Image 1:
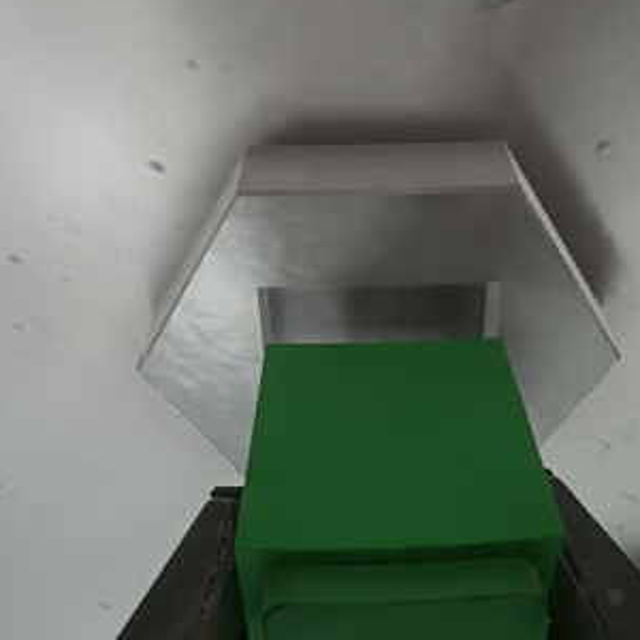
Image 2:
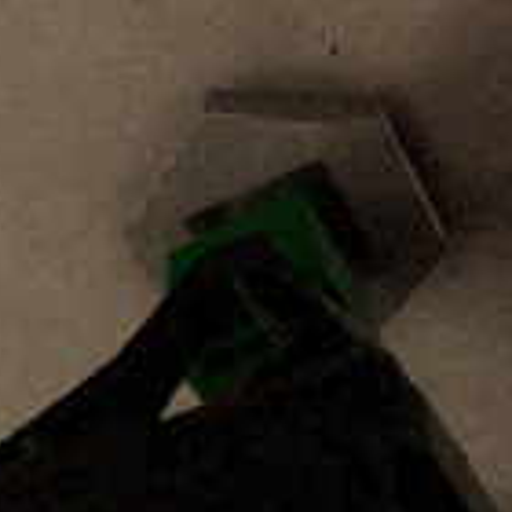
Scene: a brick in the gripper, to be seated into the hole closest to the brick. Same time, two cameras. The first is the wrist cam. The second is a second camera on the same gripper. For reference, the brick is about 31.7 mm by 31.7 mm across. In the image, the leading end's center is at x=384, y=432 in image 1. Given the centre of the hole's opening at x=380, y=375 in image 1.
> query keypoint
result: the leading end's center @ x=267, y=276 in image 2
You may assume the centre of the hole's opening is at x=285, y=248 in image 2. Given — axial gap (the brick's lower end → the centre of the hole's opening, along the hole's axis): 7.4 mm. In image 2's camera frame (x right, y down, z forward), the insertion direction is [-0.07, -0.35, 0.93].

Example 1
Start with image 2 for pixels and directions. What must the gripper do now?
Tilt the brick's back end 7° left and 3° away from the camera, pivoting on its leading end. Move the brick 3.9 mm right and 2.5 mm toward the camera. Then guide it straight in.
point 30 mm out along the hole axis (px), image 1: x=387, y=538
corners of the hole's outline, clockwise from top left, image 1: x=256, y=287, x=501, y=281, x=485, y=446, x=275, y=451
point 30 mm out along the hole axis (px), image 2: x=287, y=331
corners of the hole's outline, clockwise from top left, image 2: x=182, y=219, x=319, y=157, x=385, y=273, x=255, y=328
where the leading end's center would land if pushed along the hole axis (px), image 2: x=267, y=257
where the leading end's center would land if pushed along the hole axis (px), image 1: x=383, y=398
